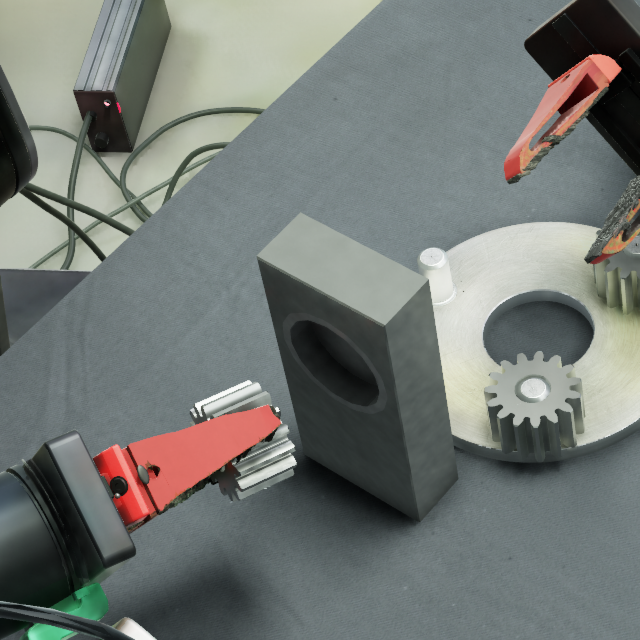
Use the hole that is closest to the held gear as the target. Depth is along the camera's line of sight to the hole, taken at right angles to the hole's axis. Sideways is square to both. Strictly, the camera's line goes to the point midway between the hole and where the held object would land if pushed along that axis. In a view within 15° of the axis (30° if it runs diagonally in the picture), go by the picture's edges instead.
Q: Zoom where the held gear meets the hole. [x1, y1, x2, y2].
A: [150, 310, 400, 560]
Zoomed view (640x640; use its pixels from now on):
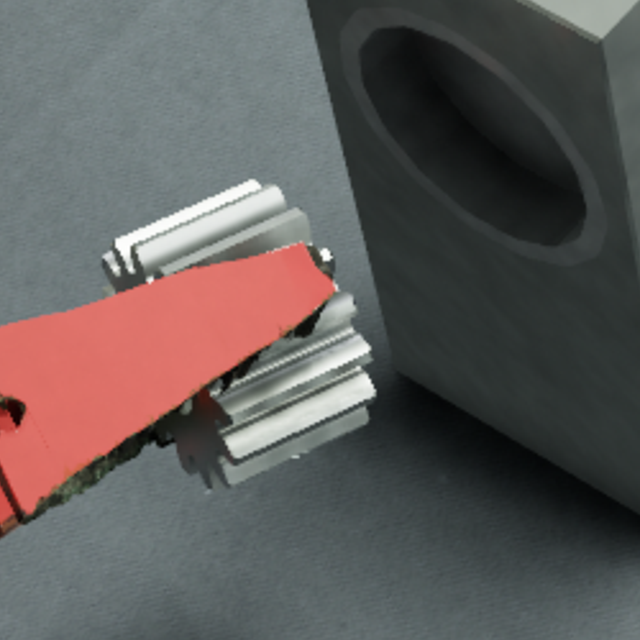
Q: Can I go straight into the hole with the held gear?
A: Not yet. Swing the held gear's tail end 21° right, pivoting on its leading end. Then push it straight in.
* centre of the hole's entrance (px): (471,137)
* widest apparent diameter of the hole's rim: 291 px
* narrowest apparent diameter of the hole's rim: 122 px
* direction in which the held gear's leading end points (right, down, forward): [0.85, -0.37, 0.37]
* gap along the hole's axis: 40.1 mm
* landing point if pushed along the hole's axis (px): (467,135)
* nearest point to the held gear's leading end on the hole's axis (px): (311,305)
